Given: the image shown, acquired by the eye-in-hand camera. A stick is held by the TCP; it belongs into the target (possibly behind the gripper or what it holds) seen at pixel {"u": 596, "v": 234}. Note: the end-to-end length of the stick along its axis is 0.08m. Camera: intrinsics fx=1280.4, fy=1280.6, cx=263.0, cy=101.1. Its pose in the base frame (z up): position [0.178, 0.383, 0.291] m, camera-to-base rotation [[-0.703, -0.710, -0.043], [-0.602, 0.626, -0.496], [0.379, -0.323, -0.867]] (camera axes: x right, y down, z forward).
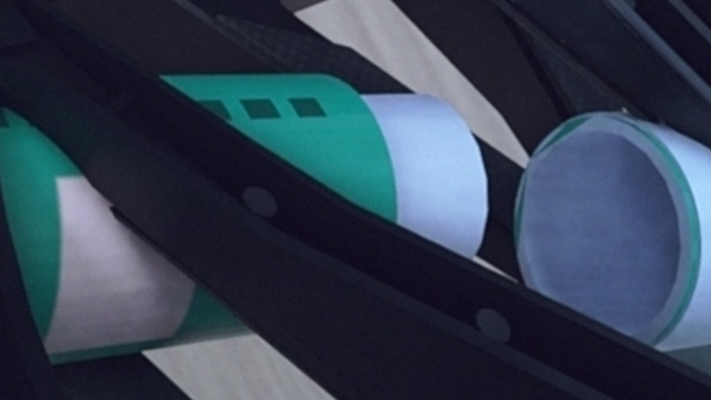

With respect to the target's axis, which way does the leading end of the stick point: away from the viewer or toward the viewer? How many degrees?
1° away

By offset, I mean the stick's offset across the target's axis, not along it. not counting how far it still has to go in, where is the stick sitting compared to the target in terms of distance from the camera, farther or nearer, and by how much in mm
farther, 9.0 mm

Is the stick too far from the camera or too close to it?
Too far from the camera, by 9.0 mm.

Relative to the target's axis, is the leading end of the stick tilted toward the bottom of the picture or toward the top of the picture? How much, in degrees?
1° up

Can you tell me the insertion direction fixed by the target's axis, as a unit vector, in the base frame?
[-0.61, -0.78, -0.14]

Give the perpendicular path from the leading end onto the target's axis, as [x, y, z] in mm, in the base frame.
[-6.4, 3.8, 7.5]
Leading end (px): (420, 191)
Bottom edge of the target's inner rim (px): (606, 340)
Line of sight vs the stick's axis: 51°
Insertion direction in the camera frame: [0.85, -0.01, 0.53]
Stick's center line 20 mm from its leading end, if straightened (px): (252, 200)
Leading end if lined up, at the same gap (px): (484, 244)
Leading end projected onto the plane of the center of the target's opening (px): (529, 184)
